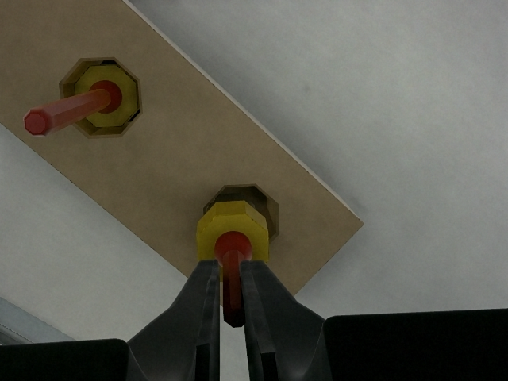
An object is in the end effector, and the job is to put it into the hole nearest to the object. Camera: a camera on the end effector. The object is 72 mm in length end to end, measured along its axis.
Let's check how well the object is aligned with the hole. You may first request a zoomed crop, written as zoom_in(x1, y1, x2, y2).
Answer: zoom_in(130, 130, 320, 320)
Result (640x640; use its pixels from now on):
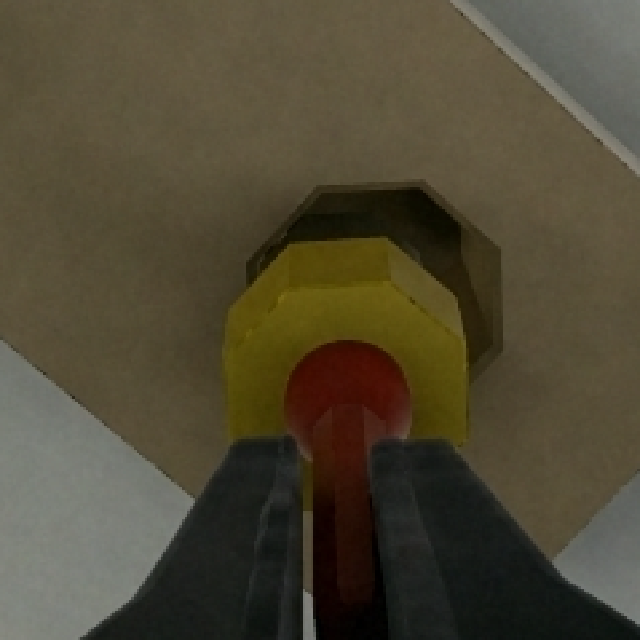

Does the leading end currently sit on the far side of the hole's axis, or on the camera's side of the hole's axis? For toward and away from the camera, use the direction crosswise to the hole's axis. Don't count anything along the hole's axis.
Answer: camera's side

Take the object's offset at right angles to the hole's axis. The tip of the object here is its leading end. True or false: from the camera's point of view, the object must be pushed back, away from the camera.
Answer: True

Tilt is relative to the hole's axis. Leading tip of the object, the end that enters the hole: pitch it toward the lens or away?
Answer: Away

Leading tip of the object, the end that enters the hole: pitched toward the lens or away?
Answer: Toward the lens

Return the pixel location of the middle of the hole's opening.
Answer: (376, 306)

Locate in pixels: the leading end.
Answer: (341, 288)

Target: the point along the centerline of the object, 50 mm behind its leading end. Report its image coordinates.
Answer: (352, 497)

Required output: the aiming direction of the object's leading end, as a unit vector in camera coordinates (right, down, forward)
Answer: [-0.05, -0.28, 0.96]

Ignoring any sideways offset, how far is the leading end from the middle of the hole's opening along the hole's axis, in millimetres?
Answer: 2 mm

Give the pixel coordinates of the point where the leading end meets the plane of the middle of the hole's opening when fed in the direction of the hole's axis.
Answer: (341, 282)
